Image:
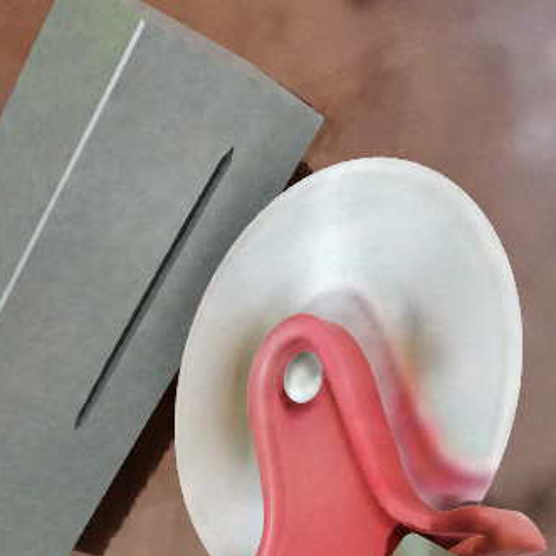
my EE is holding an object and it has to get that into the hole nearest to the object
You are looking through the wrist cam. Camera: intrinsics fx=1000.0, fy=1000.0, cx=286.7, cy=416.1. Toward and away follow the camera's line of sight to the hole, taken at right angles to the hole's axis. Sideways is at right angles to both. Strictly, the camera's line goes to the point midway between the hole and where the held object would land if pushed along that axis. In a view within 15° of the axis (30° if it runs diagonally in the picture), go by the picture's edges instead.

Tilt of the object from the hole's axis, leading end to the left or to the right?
Right
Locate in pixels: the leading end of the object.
(221, 262)
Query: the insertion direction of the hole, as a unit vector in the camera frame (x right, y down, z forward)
[-0.51, -0.59, 0.63]
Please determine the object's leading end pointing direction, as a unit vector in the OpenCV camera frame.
[-0.47, -0.61, 0.64]
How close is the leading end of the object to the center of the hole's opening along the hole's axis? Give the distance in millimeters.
4.0 mm
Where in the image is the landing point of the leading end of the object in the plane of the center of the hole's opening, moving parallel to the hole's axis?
(211, 251)
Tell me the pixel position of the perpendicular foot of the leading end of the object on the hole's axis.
(158, 307)
